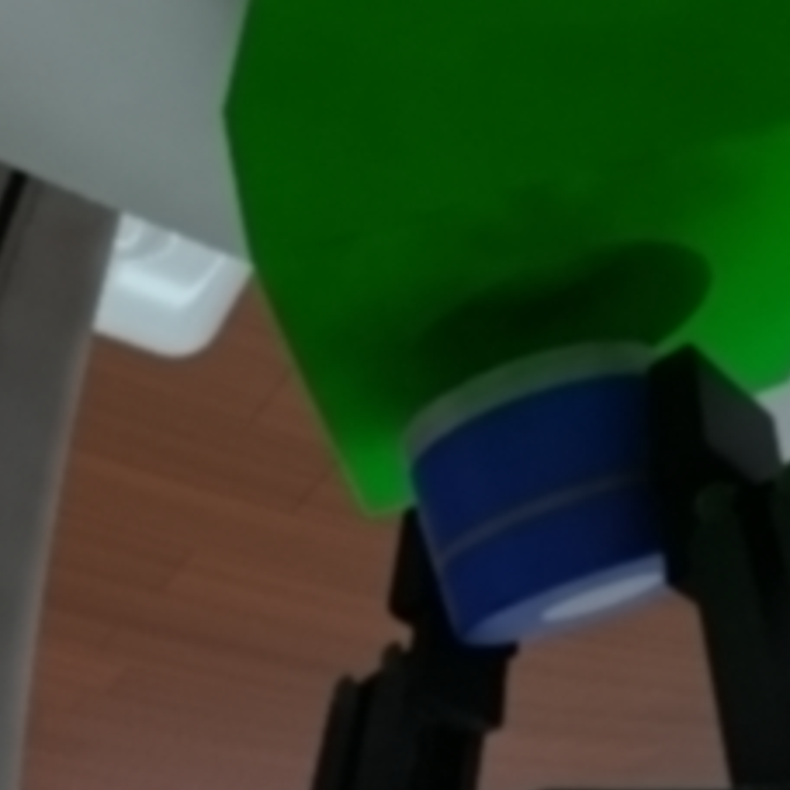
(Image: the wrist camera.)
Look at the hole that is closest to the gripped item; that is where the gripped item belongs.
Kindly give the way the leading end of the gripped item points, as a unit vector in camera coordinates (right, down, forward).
[-0.33, -0.82, 0.46]
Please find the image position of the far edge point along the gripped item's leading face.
[553, 448]
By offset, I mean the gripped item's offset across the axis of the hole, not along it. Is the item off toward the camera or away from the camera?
away from the camera
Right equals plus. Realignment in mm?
7 mm
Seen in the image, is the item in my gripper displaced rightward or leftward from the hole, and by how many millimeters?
Leftward, 7 mm
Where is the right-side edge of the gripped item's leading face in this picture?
[667, 362]
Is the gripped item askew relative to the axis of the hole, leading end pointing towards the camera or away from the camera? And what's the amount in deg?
Away, 1°
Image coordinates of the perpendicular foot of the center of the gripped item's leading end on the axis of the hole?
[580, 383]
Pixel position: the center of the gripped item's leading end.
[535, 409]
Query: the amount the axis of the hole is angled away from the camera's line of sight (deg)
67°
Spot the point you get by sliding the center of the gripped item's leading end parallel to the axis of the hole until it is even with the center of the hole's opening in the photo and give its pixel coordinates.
[518, 360]
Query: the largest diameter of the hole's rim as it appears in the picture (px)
326 px
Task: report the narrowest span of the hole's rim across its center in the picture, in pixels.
128 px
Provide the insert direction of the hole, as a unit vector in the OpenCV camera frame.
[-0.34, -0.82, 0.45]
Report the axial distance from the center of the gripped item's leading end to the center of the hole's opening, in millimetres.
8 mm
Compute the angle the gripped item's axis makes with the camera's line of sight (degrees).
70°
